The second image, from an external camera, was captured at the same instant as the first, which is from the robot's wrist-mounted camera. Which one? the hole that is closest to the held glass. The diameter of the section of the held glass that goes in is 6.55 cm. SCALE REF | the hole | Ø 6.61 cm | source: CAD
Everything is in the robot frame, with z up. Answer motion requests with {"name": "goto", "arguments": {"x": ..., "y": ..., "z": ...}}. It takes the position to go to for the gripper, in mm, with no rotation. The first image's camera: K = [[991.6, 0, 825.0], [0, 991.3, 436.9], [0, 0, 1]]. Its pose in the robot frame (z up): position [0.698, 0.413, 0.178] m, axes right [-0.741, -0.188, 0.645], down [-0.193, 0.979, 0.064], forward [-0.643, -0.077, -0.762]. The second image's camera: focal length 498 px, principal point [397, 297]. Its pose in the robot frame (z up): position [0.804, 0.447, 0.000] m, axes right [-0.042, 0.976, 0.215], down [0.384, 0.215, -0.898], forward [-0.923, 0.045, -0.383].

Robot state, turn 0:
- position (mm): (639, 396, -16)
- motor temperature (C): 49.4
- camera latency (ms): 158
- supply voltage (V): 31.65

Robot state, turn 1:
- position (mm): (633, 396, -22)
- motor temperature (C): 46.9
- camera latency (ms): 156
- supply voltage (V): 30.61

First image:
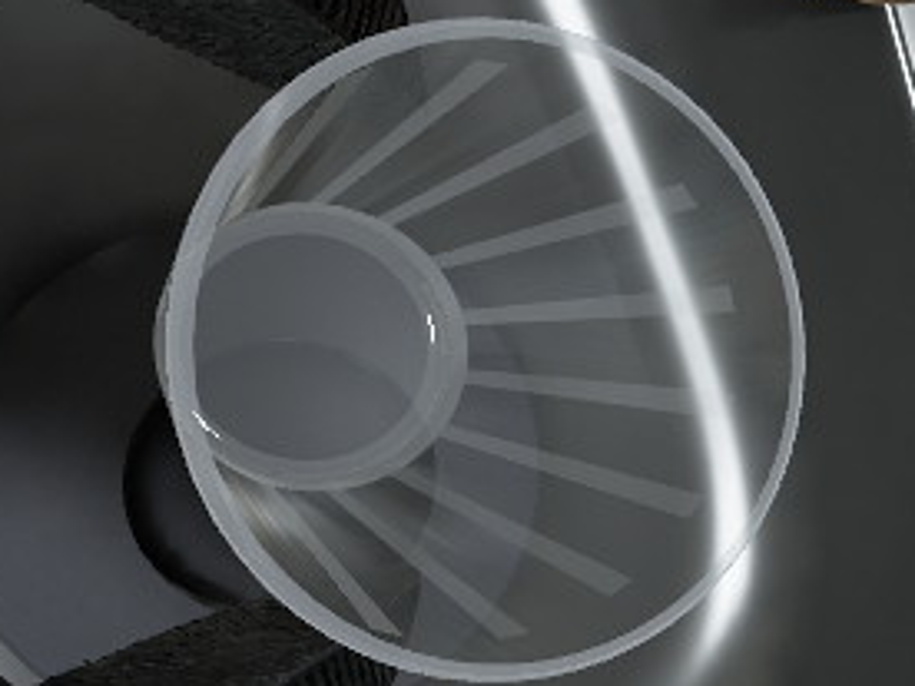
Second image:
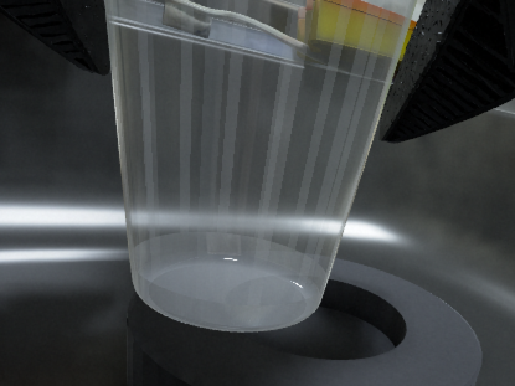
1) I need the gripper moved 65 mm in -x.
{"name": "goto", "arguments": {"x": 568, "y": 396, "z": -22}}
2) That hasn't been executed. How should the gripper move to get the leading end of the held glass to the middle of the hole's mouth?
{"name": "goto", "arguments": {"x": 630, "y": 427, "z": -23}}
